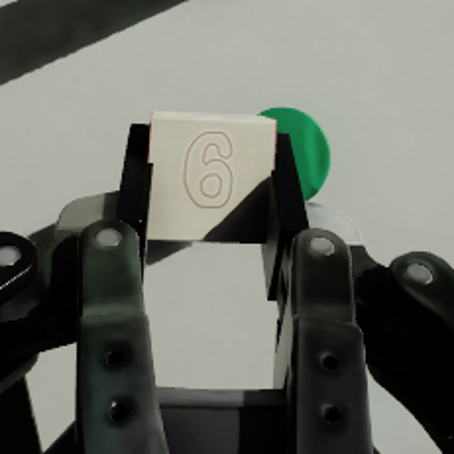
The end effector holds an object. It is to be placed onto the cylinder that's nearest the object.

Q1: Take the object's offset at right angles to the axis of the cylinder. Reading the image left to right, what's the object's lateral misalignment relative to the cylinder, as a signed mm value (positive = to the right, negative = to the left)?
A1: -24 mm

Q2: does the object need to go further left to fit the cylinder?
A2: no

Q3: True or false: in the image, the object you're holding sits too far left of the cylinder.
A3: True

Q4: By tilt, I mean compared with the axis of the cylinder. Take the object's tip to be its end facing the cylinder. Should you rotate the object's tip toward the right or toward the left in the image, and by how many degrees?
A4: Toward the right, 3°

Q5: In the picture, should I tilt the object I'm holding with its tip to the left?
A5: No

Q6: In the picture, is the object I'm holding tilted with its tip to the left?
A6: Yes

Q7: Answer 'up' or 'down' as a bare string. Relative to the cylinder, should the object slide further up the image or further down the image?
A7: up

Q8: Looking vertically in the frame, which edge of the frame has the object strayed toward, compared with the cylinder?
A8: The bottom edge

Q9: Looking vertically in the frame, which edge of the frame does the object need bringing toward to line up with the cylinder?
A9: The top edge

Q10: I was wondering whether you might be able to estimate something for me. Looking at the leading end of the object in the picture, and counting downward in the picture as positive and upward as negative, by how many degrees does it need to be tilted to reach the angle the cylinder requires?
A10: +8°

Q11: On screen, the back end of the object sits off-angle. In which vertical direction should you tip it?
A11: Up
